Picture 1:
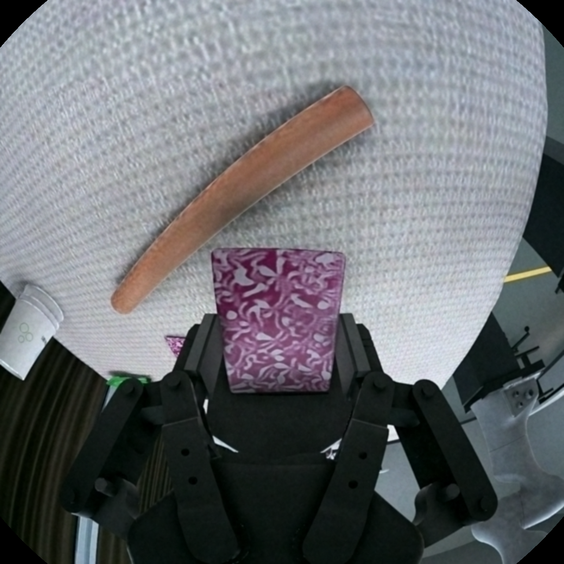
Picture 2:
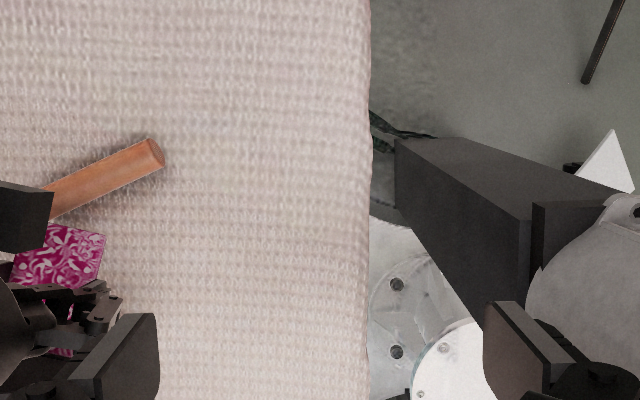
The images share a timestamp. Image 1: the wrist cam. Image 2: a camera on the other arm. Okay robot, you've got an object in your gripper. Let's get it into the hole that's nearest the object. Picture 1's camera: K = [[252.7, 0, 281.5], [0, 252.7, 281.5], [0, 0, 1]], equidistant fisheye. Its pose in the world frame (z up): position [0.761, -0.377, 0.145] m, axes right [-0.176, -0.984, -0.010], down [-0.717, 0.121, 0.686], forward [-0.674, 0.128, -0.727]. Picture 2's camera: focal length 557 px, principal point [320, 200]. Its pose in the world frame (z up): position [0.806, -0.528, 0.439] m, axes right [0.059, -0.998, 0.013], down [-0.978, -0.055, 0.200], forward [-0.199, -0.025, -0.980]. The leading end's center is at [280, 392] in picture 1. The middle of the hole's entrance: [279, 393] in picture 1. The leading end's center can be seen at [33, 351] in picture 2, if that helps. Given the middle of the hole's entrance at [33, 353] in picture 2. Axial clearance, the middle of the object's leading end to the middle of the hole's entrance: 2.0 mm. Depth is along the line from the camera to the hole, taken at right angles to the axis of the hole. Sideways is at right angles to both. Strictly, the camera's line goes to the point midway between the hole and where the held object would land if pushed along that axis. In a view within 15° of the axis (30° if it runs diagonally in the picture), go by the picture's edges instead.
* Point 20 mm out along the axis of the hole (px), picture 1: [280, 379]
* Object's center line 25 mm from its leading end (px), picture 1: [279, 361]
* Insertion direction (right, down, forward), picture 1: [-0.01, 0.73, 0.69]
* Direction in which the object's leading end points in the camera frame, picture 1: [0.02, 0.92, 0.39]
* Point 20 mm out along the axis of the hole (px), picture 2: [37, 326]
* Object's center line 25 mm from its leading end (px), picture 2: [43, 314]
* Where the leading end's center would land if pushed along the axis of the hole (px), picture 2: [33, 353]
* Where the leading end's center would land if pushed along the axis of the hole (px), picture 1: [280, 394]
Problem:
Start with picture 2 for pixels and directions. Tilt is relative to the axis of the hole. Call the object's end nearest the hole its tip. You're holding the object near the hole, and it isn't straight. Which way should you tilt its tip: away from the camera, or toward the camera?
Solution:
away
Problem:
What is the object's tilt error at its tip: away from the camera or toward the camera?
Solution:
The tip is off by 19.7° toward the camera.
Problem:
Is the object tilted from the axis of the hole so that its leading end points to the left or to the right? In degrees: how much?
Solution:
Left, 5.5°
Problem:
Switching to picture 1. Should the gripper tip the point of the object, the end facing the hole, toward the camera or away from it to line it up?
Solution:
Away from it
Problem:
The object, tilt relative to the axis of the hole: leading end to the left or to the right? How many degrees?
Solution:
Right, 2.0°
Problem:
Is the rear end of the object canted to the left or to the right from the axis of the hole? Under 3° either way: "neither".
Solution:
neither
